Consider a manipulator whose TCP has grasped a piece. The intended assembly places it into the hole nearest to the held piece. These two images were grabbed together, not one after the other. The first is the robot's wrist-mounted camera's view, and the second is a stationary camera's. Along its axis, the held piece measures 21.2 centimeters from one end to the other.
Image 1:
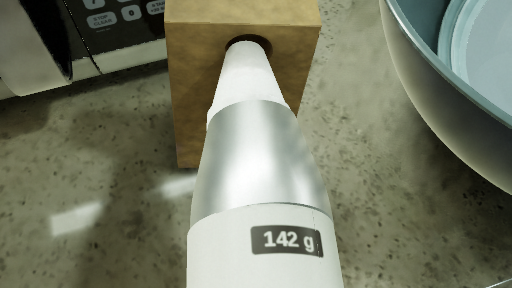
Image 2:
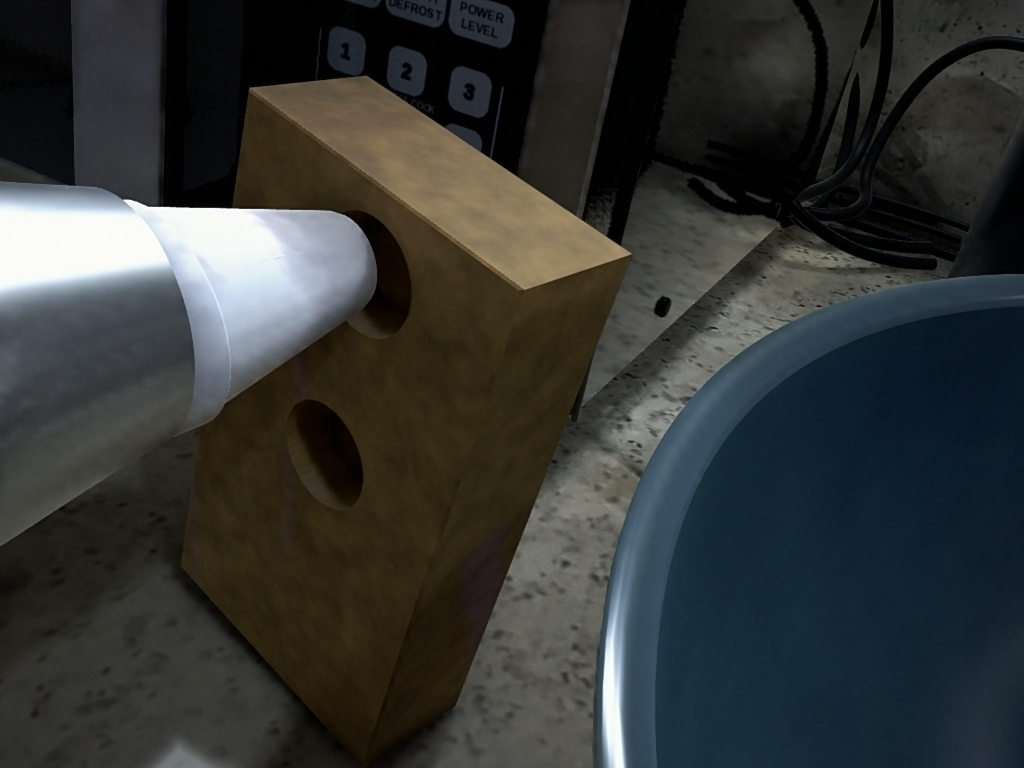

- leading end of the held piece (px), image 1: (245, 51)
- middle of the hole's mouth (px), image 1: (248, 51)
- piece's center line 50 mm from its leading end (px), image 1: (251, 139)
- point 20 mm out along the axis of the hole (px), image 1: (251, 83)
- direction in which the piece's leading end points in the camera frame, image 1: [-0.07, -0.84, 0.54]
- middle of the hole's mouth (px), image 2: (365, 275)
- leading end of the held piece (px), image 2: (351, 260)
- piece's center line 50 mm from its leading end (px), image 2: (84, 330)
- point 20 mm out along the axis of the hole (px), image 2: (273, 300)
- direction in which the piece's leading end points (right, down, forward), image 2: [0.66, -0.28, 0.70]
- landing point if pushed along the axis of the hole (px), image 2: (360, 258)
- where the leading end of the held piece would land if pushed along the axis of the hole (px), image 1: (244, 47)

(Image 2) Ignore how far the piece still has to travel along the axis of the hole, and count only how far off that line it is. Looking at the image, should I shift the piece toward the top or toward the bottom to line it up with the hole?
Shift it toward the bottom of the image.

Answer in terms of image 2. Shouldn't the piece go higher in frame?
No
